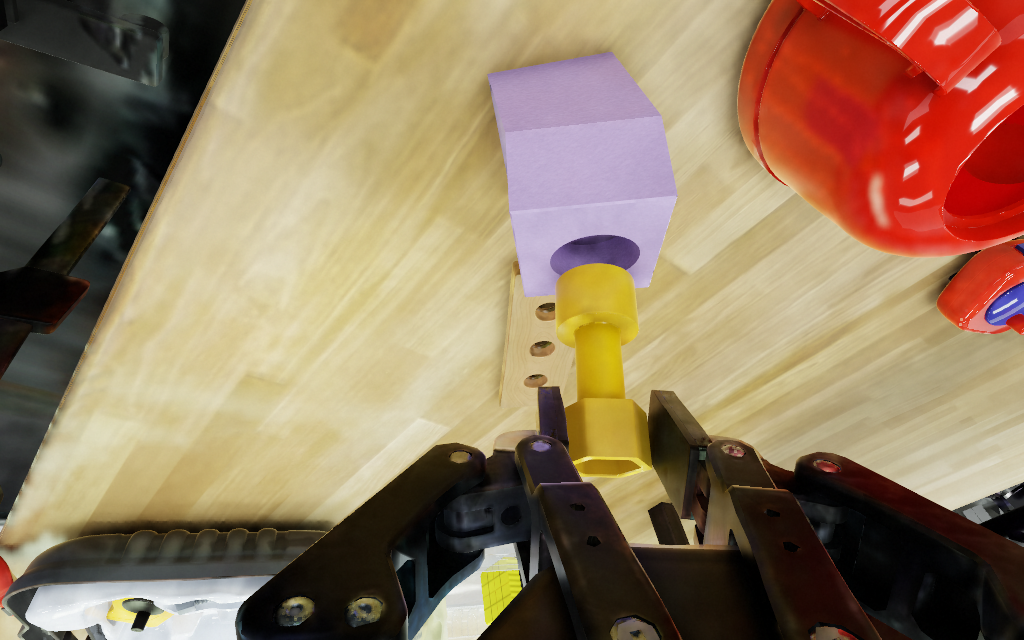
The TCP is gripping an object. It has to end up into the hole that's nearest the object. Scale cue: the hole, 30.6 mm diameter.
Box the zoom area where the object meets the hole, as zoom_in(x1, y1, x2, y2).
zoom_in(460, 180, 780, 500)
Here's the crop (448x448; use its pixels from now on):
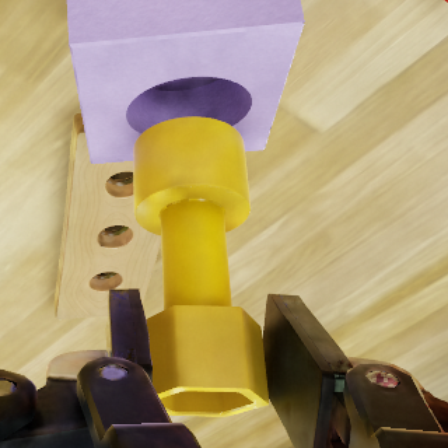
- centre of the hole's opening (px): (188, 110)
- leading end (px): (187, 147)
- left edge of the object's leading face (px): (132, 152)
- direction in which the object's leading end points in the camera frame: [0.03, -0.87, 0.49]
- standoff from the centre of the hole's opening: 2 mm
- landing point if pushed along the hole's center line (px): (187, 140)
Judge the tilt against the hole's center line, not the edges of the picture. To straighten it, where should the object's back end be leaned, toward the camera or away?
It should be leaned away from the camera.
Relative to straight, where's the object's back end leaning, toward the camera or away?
It's leaning toward the camera.
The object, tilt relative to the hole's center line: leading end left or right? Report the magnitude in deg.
2.6 deg right
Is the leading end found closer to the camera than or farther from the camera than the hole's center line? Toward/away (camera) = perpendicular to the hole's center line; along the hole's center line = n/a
farther
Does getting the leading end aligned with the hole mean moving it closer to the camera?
yes
